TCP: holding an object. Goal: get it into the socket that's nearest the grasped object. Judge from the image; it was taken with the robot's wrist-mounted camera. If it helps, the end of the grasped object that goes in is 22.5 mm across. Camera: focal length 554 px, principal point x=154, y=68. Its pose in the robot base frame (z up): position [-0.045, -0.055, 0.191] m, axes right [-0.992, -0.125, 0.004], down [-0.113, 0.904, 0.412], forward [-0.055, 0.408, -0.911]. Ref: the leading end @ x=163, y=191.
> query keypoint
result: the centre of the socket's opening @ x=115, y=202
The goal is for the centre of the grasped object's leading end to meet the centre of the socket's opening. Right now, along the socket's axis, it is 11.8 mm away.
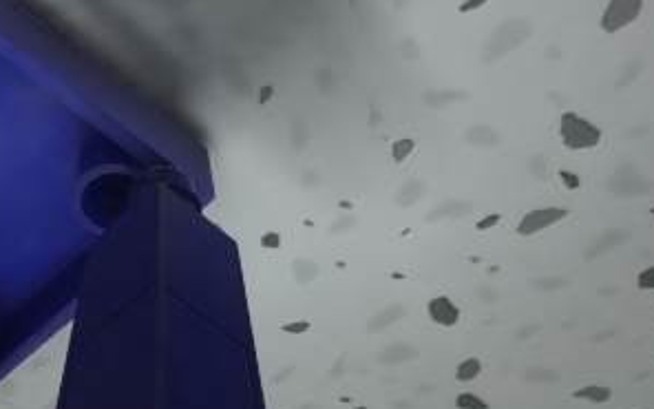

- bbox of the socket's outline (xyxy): [81, 173, 150, 229]
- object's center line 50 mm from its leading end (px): x=161, y=310
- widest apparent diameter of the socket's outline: 70 px
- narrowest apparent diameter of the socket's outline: 56 px
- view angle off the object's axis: 34°
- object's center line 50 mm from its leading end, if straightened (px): x=167, y=317
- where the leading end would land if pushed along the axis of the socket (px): x=162, y=170
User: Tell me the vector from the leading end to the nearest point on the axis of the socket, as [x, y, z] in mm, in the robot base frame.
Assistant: [14.7, 15.5, 0.0]
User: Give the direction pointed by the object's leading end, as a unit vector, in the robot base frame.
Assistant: [-0.03, 0.04, -1.00]
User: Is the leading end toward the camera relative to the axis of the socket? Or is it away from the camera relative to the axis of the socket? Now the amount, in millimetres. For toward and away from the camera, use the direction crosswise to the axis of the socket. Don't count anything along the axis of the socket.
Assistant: toward, 14.2 mm
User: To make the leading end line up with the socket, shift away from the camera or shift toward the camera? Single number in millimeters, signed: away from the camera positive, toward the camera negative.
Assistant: +14.2
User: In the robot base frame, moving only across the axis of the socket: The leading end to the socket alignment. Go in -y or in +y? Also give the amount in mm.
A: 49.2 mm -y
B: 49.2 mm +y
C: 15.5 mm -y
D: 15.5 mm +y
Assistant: D
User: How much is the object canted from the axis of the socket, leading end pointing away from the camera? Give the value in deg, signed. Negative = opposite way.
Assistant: +2
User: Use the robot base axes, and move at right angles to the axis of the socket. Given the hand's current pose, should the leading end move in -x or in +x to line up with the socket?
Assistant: +x
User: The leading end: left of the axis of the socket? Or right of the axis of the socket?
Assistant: right
